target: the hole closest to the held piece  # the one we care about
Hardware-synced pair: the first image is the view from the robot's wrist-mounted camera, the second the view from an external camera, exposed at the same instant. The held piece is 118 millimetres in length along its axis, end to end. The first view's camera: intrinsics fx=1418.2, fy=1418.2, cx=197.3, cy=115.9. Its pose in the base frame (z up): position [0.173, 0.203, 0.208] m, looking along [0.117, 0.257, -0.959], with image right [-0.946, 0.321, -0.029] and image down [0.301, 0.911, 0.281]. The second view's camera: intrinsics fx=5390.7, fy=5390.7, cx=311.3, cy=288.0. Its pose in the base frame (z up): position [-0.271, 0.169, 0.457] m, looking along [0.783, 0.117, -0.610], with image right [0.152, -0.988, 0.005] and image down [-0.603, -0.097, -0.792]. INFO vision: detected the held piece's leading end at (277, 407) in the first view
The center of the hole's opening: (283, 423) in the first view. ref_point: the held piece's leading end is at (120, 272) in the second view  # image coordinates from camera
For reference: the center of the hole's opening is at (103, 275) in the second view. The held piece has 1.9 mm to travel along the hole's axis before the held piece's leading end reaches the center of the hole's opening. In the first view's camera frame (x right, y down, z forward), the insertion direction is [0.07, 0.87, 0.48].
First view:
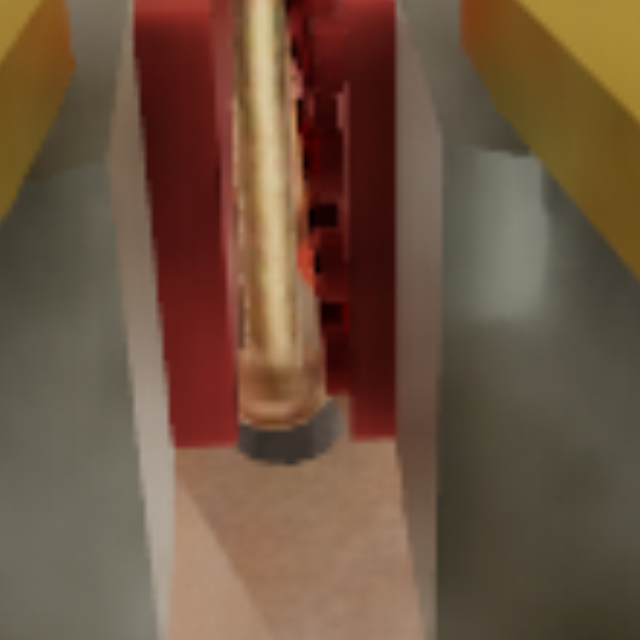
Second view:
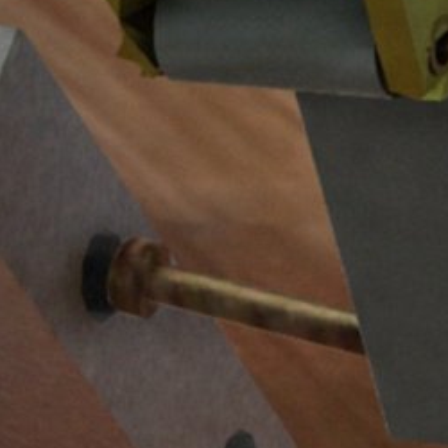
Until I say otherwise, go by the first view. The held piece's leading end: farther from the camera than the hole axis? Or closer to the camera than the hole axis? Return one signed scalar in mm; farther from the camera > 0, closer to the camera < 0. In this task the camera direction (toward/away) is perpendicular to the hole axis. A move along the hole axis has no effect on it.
-0.2

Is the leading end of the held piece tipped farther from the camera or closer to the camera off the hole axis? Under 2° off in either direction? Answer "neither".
Closer

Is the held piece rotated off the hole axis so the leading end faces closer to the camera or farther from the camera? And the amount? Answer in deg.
Closer, 11°
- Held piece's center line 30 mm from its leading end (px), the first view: (259, 67)
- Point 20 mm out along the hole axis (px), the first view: (271, 227)
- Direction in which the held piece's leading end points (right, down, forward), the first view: [0.06, 0.95, 0.30]
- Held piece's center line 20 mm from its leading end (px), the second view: (287, 315)
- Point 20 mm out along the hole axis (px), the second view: (267, 287)
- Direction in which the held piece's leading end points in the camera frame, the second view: [-0.91, -0.23, 0.33]
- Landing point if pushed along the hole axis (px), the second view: (104, 271)
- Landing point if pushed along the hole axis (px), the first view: (278, 425)
